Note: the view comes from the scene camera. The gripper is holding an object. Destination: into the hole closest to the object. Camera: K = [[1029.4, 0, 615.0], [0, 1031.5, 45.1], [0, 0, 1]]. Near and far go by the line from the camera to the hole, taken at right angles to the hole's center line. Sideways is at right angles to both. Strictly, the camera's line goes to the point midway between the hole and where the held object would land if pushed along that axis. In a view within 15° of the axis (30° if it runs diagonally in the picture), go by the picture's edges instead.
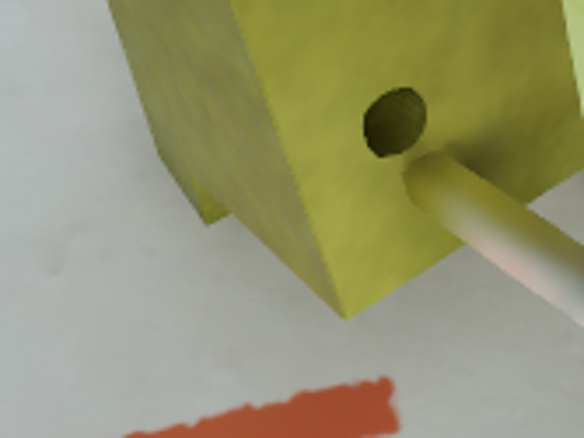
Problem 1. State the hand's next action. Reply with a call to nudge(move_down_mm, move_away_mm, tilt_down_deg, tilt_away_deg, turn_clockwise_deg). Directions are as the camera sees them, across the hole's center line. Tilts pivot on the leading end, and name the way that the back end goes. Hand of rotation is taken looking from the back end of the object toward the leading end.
nudge(-2.9, -5.8, 0, 0, 0)
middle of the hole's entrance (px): (395, 122)
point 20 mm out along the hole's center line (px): (512, 197)
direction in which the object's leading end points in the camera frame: [-0.67, -0.29, 0.69]
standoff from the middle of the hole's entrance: 1 mm
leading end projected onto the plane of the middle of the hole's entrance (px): (415, 170)
